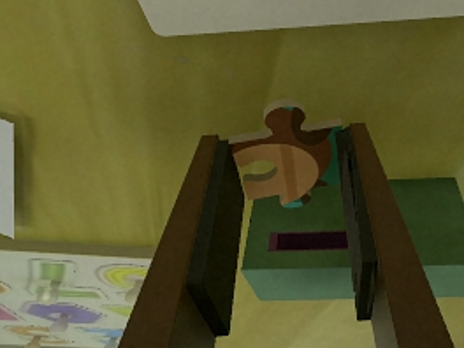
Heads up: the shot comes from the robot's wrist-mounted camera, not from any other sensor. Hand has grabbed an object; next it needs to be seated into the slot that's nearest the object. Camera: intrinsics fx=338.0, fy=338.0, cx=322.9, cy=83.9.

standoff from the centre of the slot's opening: 17.0 mm
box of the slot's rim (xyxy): [276, 231, 367, 250]
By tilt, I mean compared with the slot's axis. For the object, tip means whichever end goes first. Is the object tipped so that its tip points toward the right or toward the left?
Its tip points toward the left.
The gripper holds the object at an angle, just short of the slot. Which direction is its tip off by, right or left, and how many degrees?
Left, 3 degrees
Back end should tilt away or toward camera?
away
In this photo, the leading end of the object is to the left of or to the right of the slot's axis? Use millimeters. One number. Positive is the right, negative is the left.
-5.8
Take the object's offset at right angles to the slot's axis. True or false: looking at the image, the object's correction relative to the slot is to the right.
True
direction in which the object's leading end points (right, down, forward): [0.01, 0.72, 0.69]
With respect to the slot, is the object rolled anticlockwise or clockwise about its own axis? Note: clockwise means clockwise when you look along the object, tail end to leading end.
anticlockwise
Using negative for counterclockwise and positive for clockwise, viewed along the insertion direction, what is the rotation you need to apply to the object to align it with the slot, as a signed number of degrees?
+12°
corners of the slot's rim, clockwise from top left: [277, 233], [366, 231], [367, 247], [276, 250]
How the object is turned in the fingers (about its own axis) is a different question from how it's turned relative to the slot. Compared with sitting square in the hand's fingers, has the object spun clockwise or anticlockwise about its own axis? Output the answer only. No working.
anticlockwise
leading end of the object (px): [296, 203]
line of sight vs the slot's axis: 24 deg
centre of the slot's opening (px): [321, 240]
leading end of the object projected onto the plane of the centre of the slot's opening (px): [302, 227]
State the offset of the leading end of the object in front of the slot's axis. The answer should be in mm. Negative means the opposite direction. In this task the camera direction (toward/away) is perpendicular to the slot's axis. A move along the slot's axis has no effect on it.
-6.8
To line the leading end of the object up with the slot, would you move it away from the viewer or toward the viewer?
toward
